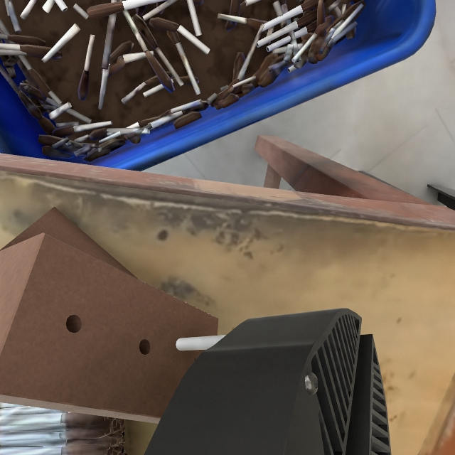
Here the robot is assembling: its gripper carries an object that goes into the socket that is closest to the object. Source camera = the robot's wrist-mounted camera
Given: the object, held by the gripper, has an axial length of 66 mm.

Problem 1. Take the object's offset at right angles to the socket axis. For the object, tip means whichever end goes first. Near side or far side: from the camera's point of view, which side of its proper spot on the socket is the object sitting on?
Far side
